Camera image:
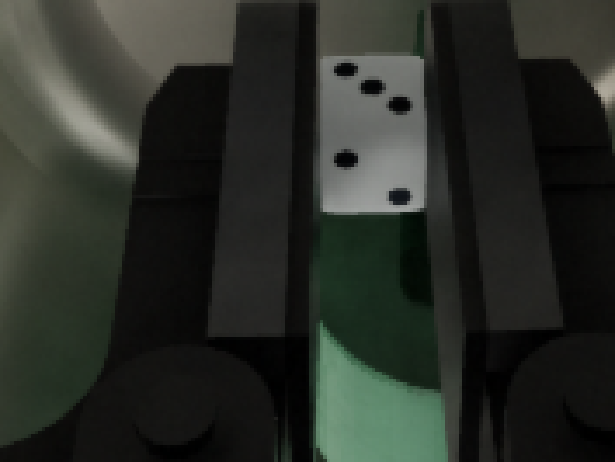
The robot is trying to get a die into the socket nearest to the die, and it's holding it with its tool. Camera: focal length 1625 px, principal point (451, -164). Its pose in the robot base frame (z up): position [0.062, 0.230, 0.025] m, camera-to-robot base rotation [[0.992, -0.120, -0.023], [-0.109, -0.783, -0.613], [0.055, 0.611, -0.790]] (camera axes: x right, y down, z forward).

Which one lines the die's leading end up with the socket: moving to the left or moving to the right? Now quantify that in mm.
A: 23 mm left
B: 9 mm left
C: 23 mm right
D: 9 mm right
D

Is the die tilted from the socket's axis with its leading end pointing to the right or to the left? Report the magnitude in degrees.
0°

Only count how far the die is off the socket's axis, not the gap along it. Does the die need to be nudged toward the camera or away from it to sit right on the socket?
Away from it

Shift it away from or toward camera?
Away

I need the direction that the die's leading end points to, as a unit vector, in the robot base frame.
[-0.14, -0.99, 0.07]

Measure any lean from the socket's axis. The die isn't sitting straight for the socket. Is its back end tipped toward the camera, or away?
Away

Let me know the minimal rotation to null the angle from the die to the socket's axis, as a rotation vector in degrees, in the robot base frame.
[4, -1, 0]

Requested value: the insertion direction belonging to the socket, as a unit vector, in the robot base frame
[-0.14, -0.99, 0.00]

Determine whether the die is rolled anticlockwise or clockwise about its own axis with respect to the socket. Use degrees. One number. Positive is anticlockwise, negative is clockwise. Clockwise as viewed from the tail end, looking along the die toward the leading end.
0

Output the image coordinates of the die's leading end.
(371, 177)

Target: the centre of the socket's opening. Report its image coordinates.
(462, 251)

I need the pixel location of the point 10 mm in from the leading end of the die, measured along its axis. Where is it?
(372, 97)

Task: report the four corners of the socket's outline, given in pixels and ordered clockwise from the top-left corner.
(397, 203), (519, 200), (530, 302), (400, 305)

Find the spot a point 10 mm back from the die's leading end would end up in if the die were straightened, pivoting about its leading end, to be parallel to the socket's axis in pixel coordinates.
(371, 103)

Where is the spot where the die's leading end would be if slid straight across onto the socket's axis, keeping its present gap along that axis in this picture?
(466, 155)

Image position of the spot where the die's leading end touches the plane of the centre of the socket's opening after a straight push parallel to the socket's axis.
(372, 273)
